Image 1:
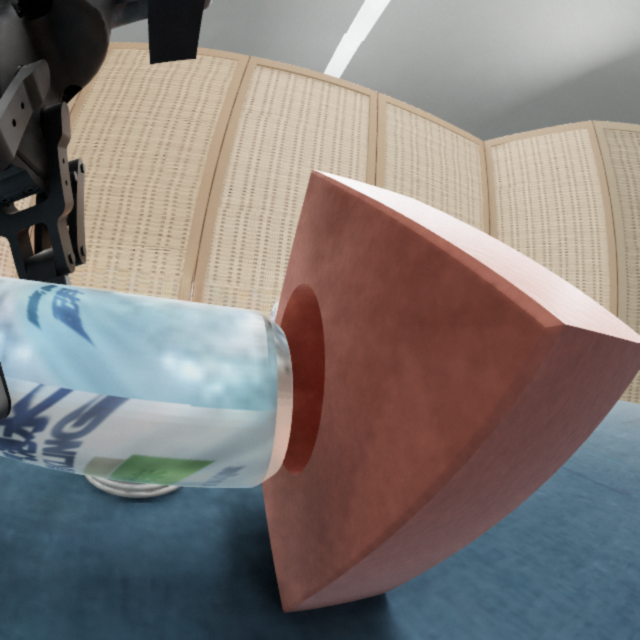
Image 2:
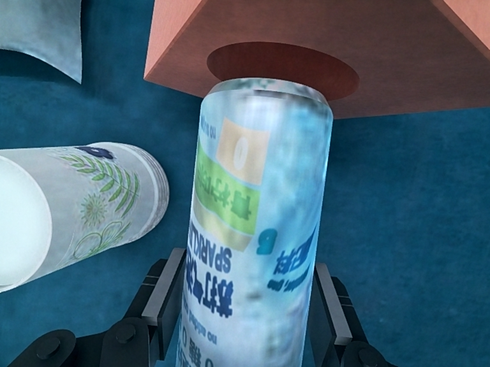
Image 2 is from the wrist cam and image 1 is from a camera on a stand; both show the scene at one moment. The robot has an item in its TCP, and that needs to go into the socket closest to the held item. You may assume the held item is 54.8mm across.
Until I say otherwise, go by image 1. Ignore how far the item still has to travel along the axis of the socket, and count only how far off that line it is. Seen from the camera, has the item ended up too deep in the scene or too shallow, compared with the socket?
Too deep
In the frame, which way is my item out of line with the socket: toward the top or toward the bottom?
bottom
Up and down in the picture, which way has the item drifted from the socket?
Down
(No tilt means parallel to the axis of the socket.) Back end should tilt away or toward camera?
away
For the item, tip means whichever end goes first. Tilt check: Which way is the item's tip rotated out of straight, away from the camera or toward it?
The tip is rotated 4° away from the camera.
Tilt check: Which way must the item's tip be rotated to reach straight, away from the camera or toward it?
The tip must be rotated 4° toward the camera.
